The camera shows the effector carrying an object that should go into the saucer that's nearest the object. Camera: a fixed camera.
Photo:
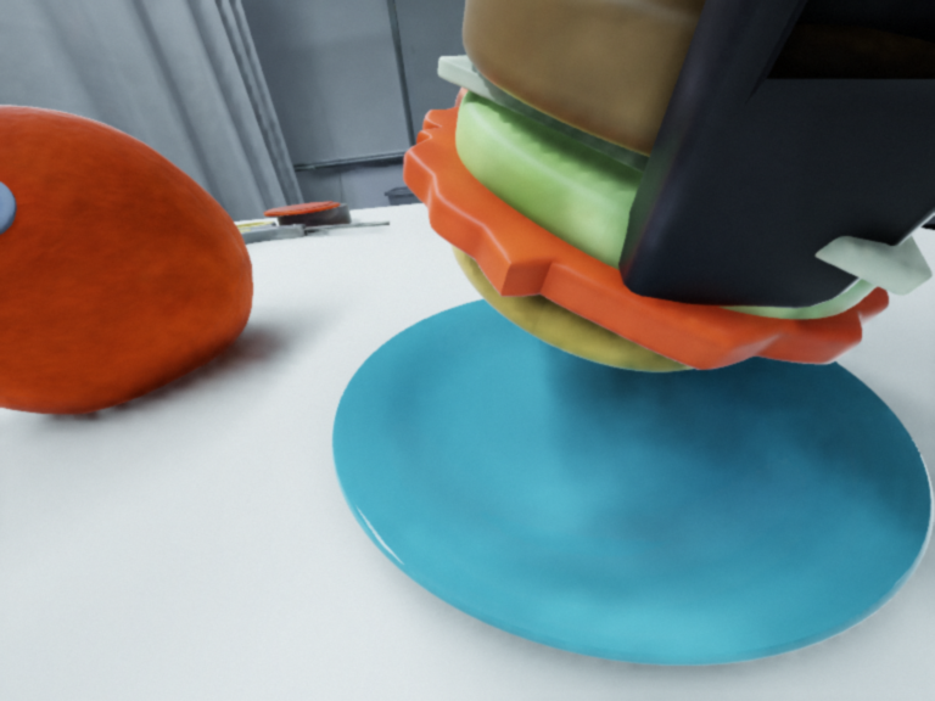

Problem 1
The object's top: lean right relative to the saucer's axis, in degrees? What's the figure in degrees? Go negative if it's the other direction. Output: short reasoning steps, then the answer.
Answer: Leading end at (589, 265)
20 mm back along its center line: (637, 168)
If it were straight, that would be at (596, 160)
The difference has a component of 40.3 px right
At about 6.03 px/mm, that's 40.3 / 6.03 = 6.7 mm
Its top leans asin(6.7 / 20) = 20° that way, so its leading end points left
Final answer: 20

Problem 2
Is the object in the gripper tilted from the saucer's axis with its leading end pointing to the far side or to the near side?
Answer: far side

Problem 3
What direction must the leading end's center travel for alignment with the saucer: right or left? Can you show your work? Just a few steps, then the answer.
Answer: Leading end at (589, 265), saucer at (570, 367)
Gap along the axis ≈ 18.5 mm
Pushed straight in, it lands at (584, 341)
Its miss has a component of 12.6 px right
Scale that way ≈ 4.62 px/mm
Offset = 12.6 / 4.62 = 2.7 mm
Final answer: left

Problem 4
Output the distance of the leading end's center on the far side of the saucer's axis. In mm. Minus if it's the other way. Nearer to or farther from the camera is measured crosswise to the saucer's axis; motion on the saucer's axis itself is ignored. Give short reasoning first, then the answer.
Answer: Leading end at (589, 265), saucer at (570, 367)
Gap along the axis ≈ 18.5 mm
Pushed straight in, it lands at (584, 341)
Its miss has a component of 26.1 px to the far side
Scale that way ≈ 2.2 px/mm
Offset = 26.1 / 2.2 = 11.9 mm
Final answer: 11.9
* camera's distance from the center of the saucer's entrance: 7.9 cm
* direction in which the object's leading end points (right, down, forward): [-0.16, 0.66, 0.74]
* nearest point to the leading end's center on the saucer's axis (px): (574, 284)
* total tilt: 24 degrees
